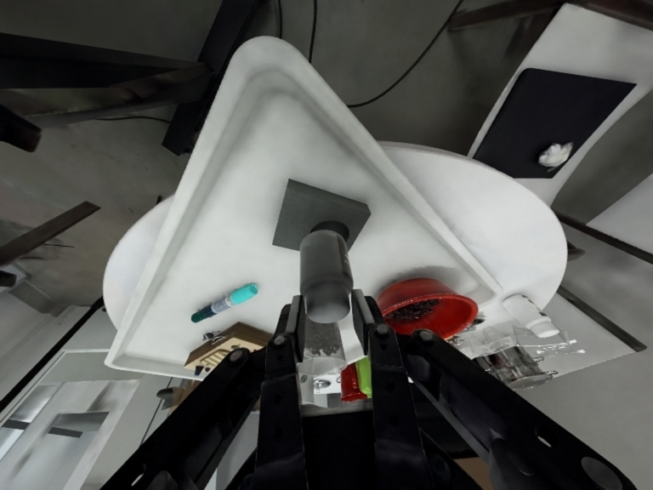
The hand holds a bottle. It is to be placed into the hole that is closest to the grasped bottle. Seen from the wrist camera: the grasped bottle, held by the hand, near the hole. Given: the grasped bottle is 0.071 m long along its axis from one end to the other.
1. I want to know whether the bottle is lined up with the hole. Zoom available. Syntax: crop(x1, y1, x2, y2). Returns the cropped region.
crop(220, 120, 390, 290)
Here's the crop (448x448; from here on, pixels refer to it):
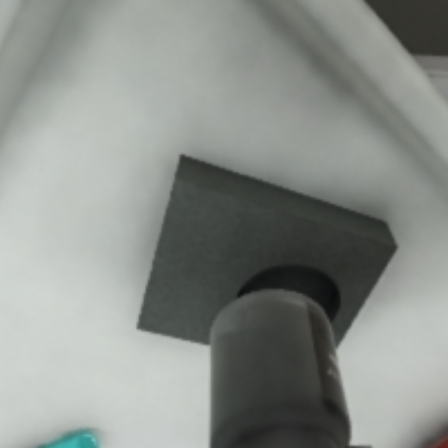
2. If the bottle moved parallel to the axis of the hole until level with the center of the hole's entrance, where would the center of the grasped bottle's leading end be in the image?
[266, 287]
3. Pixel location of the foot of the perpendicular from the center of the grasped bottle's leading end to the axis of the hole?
[293, 351]
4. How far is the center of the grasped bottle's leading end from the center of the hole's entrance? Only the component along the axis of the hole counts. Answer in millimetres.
27.8 mm
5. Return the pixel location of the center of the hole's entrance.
[287, 306]
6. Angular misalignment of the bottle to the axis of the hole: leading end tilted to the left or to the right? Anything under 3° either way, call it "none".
none
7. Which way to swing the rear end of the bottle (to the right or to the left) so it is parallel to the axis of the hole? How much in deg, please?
Left, 1°
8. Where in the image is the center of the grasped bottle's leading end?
[270, 332]
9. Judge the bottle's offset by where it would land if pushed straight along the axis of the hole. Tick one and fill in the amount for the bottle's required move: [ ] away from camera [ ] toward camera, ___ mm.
Away from camera, 10.8 mm
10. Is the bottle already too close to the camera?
Yes
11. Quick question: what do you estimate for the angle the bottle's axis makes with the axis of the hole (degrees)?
1°
